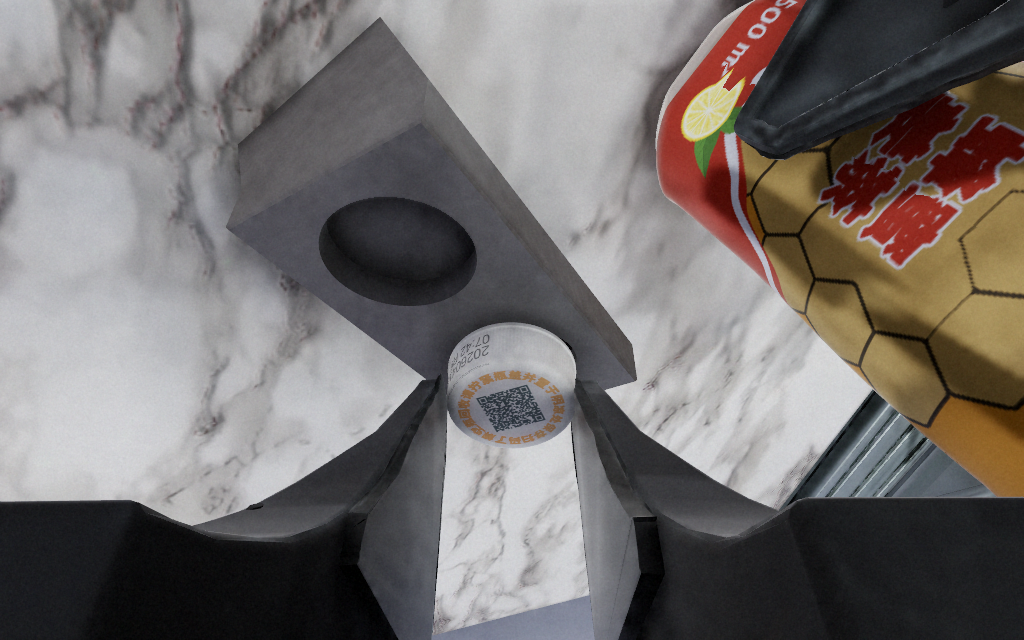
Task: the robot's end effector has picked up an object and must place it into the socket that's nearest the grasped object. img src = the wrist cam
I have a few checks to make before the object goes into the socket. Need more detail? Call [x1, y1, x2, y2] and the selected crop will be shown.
[410, 230, 640, 460]
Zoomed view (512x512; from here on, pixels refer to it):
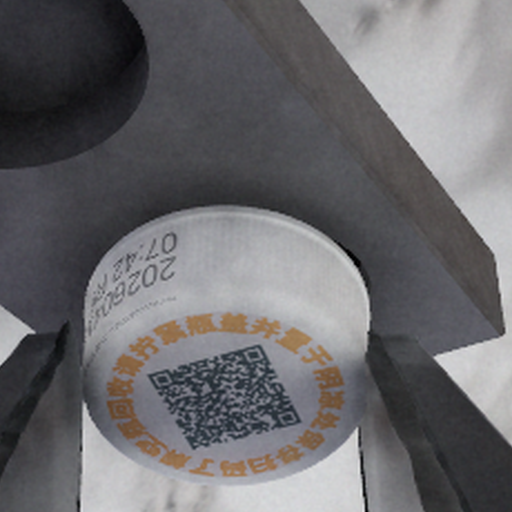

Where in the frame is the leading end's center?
(227, 313)

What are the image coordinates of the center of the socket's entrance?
(232, 299)

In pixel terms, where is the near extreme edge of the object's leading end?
(227, 203)

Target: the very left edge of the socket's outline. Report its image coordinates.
(93, 299)

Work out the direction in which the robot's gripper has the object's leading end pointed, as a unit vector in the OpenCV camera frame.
[0.01, -0.63, 0.78]

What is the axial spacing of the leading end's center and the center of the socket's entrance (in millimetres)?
4

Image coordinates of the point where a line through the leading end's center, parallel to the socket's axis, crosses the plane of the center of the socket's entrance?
(227, 279)

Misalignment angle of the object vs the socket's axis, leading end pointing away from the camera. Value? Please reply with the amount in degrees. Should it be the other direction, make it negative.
13

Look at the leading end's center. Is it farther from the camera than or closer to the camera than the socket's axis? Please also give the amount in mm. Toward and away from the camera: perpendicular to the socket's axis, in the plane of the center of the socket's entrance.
4 mm closer

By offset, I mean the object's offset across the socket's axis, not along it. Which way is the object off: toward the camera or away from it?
Toward the camera, 4 mm.

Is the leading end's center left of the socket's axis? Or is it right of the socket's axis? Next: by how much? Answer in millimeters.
1 mm left

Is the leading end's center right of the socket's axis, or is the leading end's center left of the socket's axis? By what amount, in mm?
1 mm left

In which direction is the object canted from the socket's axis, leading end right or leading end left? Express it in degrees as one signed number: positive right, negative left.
0
